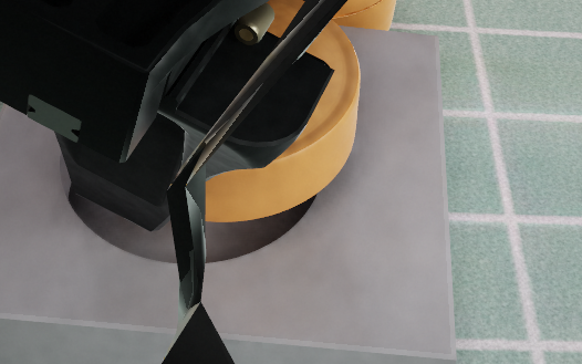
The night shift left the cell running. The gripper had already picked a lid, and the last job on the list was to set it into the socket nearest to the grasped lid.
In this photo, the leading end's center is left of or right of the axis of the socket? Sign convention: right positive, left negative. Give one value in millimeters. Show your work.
Leading end at (228, 121), socket at (194, 154)
Gap along the axis ≈ 5.1 mm
Pushed straight in, it lands at (228, 135)
Its miss has a component of 34.2 px right
Scale that way ≈ 4.13 px/mm
Offset = 34.2 / 4.13 = 8.3 mm
Final answer: 8.3
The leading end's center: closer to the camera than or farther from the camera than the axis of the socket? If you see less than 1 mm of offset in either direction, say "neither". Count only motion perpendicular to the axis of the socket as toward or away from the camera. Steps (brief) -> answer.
Leading end at (228, 121), socket at (194, 154)
Gap along the axis ≈ 5.1 mm
Pushed straight in, it lands at (228, 135)
Its miss has a component of 19.0 px farther from the camera
Scale that way ≈ 3.1 px/mm
Offset = 19.0 / 3.1 = 6.1 mm
Final answer: farther
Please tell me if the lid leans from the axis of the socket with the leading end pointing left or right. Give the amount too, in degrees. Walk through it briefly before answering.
Leading end at (228, 121)
10 mm back along its center line: (226, 91)
If it were straight, that would be at (229, 92)
The difference has a component of 2.6 px left
At about 4.3 px/mm, that's 2.6 / 4.3 = 0.6 mm
Its rear end leans asin(0.6 / 10) = 3° that way, so its leading end points right
Final answer: right, 3 degrees
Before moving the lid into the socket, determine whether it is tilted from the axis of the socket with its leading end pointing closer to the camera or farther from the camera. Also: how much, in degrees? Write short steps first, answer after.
Leading end at (228, 121)
10 mm back along its center line: (226, 91)
If it were straight, that would be at (229, 92)
The difference has a component of 0.9 px farther from the camera
At about 3.07 px/mm, that's 0.9 / 3.07 = 0.3 mm
Its rear end leans asin(0.3 / 10) = 2° that way, so its leading end points closer to the camera
Final answer: closer, 2 degrees
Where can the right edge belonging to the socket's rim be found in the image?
(323, 154)
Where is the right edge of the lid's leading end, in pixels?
(354, 116)
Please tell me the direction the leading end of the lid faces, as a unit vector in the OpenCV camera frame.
[-0.03, 0.67, 0.74]
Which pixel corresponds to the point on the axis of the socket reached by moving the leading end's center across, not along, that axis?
(194, 140)
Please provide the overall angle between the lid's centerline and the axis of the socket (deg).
4 degrees
